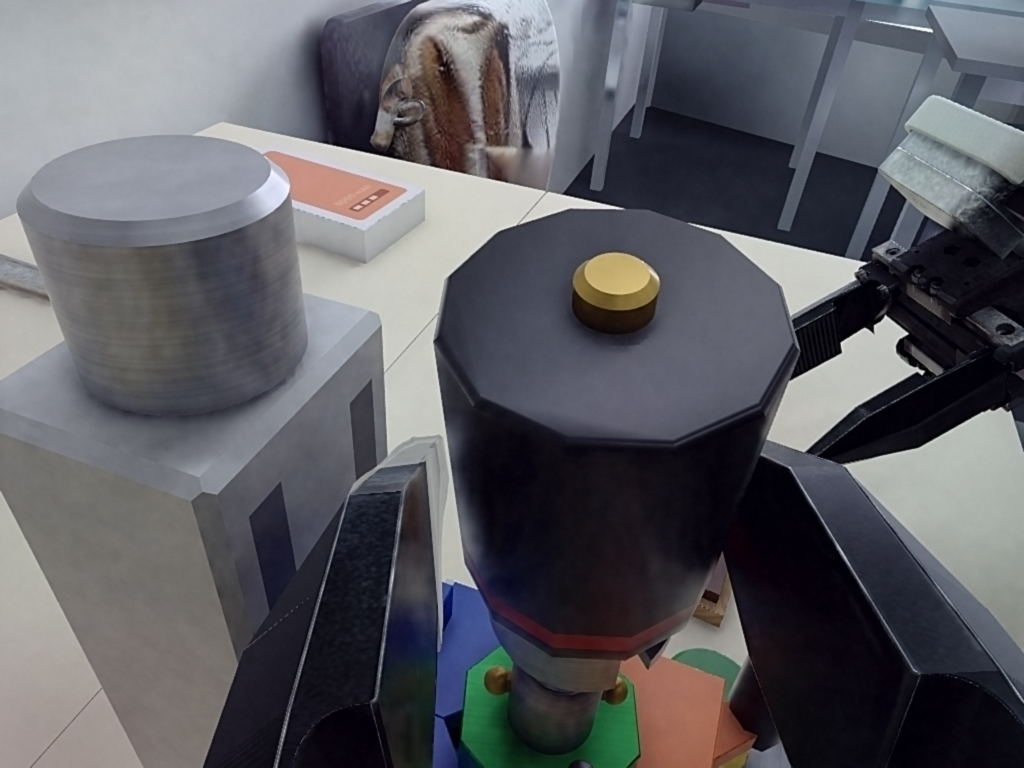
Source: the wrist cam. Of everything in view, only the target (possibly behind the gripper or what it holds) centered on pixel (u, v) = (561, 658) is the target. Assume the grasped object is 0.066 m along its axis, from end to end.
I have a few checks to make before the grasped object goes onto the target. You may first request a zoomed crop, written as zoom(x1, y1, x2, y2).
zoom(380, 260, 860, 740)
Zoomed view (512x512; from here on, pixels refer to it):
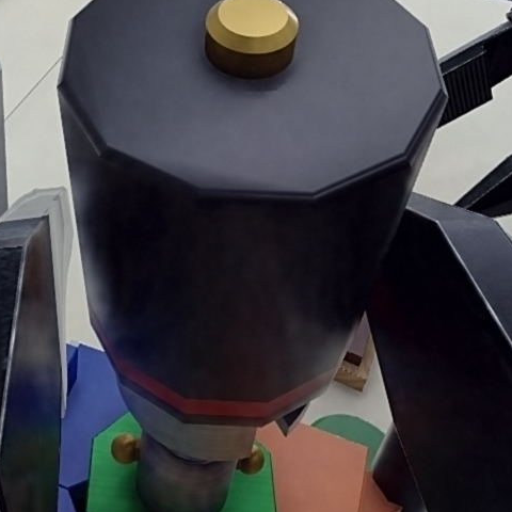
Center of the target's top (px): (193,424)
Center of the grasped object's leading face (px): (214,358)
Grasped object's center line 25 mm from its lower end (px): (224,269)
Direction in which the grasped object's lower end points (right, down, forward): [0.02, 0.67, 0.74]
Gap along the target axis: 7 mm
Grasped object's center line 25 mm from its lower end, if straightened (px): (239,241)
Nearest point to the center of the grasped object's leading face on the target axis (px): (198,399)
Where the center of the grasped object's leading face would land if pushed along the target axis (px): (208,384)
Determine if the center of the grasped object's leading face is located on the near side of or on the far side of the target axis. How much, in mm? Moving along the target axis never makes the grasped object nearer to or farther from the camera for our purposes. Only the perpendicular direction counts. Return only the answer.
Far side, 7 mm
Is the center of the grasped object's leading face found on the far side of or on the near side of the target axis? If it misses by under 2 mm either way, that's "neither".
Far side
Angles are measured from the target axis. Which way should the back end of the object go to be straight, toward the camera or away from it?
Away from the camera, by 11°.
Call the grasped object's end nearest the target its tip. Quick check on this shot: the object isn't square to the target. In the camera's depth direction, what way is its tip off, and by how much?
Away from the camera, 11°
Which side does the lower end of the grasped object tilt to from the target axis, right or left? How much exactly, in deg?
Right, 3 degrees
